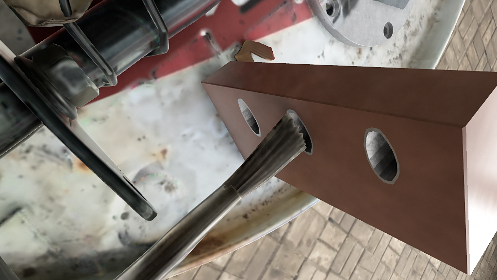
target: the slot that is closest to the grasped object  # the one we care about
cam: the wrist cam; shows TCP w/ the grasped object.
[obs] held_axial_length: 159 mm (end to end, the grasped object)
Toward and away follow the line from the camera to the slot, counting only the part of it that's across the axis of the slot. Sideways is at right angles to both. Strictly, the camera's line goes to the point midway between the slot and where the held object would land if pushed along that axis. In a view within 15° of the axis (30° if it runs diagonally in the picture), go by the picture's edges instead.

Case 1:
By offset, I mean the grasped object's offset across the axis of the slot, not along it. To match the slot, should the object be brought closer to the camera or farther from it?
Farther

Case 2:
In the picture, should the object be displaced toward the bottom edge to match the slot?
Yes

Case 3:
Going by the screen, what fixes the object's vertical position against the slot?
Bring it lower

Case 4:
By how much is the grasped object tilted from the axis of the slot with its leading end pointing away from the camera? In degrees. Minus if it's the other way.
0

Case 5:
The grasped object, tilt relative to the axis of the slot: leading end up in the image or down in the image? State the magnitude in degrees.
down, 1°
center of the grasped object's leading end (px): (297, 130)
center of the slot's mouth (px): (300, 133)
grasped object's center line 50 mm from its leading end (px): (182, 232)
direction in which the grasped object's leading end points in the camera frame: [0.72, -0.60, 0.34]
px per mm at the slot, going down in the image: 2.8
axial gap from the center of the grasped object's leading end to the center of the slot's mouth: 1.9 mm
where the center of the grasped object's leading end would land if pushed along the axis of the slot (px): (301, 126)
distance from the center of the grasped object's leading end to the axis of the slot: 4.0 mm
